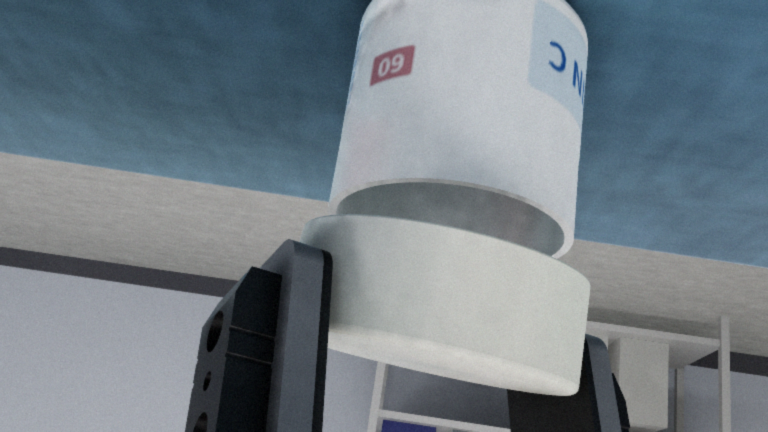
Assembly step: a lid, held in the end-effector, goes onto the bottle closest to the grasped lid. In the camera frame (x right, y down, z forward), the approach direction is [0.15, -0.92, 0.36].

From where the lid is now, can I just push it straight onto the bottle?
No. Tilt the lid's back end 4 degrees to the right and 7 degrees nearer to the camera, pivoting on its leading end. Shift the lid 7.5 mm further from the camera. Then slide it straight on.
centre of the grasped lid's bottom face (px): (444, 260)
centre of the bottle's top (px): (448, 230)
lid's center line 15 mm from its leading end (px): (427, 340)
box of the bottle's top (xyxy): [326, 177, 573, 271]
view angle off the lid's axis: 78 degrees
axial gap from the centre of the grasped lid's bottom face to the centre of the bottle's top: 8.7 mm
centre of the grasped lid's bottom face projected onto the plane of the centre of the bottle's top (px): (449, 216)
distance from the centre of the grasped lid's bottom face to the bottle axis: 7.5 mm
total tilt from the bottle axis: 8 degrees
